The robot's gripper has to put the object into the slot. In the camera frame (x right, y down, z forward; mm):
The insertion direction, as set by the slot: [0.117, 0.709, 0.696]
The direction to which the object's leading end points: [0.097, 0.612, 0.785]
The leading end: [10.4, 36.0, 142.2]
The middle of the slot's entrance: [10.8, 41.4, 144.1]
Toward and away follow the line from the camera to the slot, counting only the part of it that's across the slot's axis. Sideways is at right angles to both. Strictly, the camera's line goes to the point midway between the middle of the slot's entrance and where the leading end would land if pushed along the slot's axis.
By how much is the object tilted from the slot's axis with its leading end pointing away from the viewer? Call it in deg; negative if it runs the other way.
8

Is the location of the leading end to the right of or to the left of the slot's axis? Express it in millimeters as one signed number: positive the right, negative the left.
0.4

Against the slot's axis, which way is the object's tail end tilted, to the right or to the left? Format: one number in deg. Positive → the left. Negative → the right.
-1

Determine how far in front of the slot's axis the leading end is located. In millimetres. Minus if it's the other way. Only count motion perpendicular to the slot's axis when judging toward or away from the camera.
-2.4
